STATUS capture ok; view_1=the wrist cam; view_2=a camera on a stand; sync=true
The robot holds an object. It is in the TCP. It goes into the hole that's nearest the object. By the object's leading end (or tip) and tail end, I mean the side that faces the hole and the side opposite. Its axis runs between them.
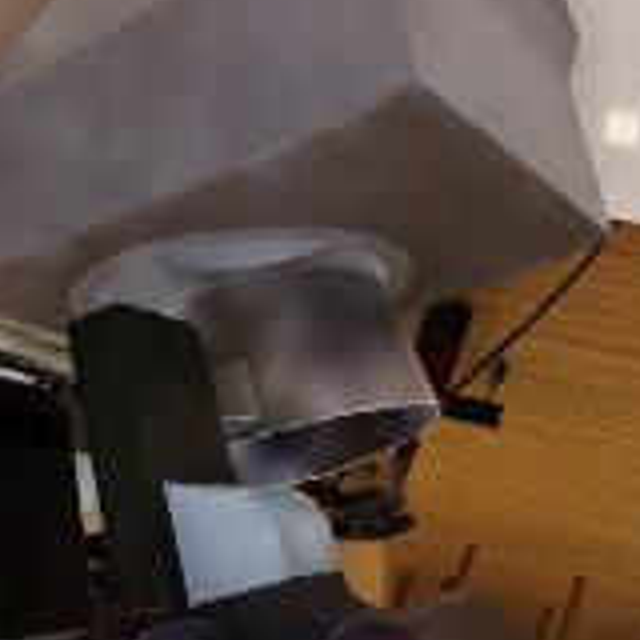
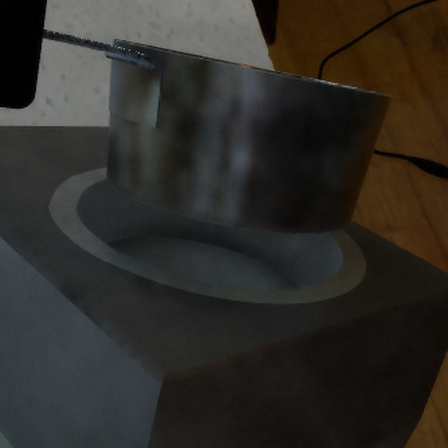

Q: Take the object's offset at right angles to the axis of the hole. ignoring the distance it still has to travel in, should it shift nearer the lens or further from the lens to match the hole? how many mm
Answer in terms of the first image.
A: nearer the lens, 2.6 mm

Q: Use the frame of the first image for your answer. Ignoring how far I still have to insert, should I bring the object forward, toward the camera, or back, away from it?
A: I should bring it forward.

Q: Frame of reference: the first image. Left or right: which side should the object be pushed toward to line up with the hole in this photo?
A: left

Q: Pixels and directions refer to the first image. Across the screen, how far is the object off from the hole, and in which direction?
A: 2.4 mm to the right

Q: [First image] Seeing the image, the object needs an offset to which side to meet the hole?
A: The left

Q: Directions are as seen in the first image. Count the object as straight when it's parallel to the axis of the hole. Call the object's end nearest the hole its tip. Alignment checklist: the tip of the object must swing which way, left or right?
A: right

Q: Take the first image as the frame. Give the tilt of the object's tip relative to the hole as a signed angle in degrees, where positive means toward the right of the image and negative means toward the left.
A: -9°
